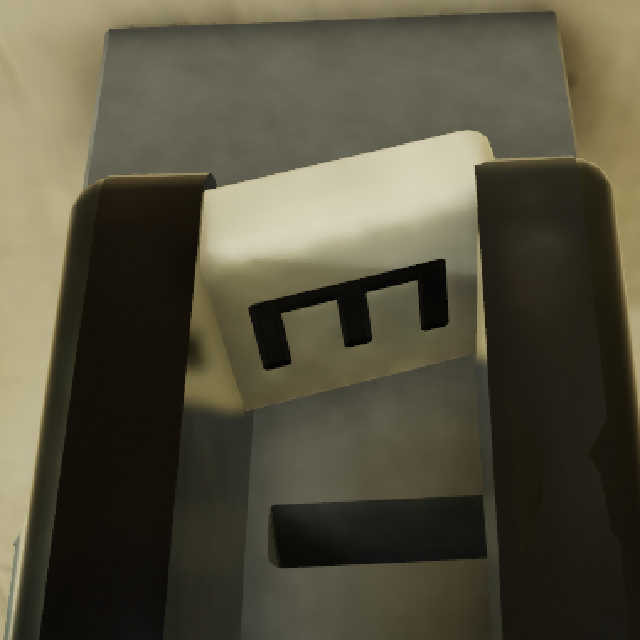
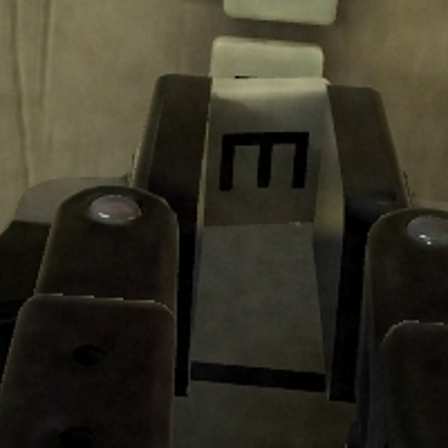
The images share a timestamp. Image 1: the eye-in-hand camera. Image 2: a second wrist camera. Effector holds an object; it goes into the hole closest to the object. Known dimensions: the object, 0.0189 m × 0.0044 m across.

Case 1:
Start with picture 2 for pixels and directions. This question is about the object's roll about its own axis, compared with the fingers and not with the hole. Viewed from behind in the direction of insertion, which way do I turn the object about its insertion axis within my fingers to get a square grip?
Clockwise
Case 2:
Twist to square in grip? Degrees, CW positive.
+13°
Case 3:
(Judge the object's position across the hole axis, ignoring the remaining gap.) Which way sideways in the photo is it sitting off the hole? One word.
left
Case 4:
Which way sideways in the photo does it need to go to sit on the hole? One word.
right
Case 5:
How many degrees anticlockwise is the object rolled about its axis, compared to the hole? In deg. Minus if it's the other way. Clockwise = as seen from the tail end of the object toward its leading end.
12
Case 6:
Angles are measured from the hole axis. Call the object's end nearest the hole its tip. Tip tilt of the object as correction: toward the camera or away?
As correction, the tip should be tilted 9° toward the camera.
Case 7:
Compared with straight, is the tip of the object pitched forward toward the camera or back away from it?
The tip is pitched back away from the camera.
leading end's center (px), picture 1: [350, 357]
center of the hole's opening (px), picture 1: [403, 530]
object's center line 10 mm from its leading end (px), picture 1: [338, 279]
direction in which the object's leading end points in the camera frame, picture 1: [0.03, 0.56, 0.83]
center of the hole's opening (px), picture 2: [260, 376]
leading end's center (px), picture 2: [252, 218]
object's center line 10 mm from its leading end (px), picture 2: [258, 149]
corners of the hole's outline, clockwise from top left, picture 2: [186, 360], [333, 374], [336, 393], [185, 379]
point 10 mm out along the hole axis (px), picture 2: [266, 304]
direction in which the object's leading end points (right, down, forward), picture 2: [-0.05, 0.96, 0.29]
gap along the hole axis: 21.4 mm
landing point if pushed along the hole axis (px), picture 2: [239, 374]
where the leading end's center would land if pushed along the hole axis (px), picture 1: [365, 531]
